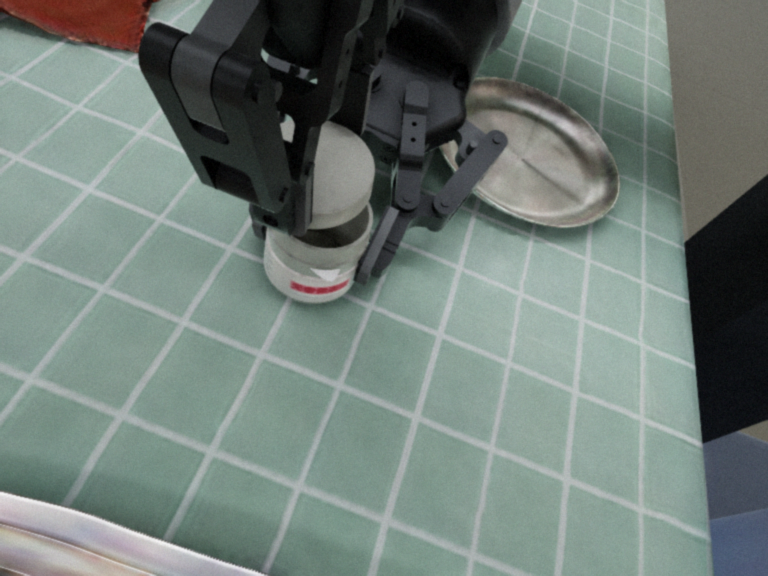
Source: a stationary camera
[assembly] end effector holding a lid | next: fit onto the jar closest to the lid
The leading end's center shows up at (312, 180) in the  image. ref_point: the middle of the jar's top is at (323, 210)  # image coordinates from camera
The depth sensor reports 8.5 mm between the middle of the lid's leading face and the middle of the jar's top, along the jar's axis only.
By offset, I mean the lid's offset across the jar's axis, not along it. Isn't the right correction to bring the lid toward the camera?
Yes

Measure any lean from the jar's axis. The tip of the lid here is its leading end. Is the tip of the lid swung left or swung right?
It's swung right.

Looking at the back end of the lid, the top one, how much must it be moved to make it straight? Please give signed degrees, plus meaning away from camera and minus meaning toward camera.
+4°

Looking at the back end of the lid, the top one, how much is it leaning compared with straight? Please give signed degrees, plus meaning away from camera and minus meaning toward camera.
-4°

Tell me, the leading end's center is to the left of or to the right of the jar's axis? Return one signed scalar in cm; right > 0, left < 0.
-0.75

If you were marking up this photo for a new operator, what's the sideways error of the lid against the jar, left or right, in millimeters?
Left, 7.5 mm

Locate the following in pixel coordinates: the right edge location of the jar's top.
(373, 221)

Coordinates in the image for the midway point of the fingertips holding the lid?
(313, 168)

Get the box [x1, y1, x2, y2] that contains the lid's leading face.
[251, 136, 371, 229]

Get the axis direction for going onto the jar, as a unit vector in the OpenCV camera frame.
[-0.25, 0.52, 0.82]

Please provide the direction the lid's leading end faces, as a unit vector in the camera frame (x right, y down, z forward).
[-0.15, 0.48, 0.87]

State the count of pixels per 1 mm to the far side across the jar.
1.7

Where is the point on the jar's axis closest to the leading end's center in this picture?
(326, 197)

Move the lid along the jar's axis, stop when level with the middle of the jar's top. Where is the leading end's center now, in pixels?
(310, 193)
